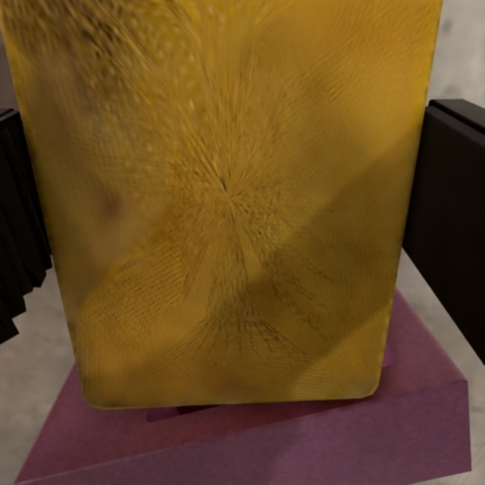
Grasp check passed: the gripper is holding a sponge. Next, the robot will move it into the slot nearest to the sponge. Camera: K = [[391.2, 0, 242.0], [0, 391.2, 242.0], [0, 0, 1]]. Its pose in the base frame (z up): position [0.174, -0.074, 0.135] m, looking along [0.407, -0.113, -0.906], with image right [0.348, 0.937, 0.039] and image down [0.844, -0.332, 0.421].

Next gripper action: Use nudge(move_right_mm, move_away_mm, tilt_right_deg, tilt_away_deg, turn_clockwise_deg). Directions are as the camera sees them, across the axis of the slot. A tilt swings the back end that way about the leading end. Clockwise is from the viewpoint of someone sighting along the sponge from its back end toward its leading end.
nudge(9.4, 9.5, -15, 1, 1)
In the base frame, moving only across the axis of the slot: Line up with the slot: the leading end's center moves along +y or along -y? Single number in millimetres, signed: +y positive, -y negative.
+7.4
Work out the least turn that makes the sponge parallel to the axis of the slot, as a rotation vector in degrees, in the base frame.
[0, 2, 15]
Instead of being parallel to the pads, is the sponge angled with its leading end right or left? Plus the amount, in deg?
0°
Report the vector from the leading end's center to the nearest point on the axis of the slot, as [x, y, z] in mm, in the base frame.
[0.6, 7.4, -11.1]
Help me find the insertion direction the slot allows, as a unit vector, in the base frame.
[1.00, -0.08, 0.00]
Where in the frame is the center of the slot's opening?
(264, 365)
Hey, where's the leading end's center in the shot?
(232, 374)
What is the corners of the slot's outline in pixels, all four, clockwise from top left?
(157, 367), (369, 313), (398, 363), (144, 423)
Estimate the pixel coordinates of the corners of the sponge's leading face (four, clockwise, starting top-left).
(112, 353), (348, 344), (374, 400), (88, 413)
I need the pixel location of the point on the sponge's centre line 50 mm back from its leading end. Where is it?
(228, 196)
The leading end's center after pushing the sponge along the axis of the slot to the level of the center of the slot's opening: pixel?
(242, 399)
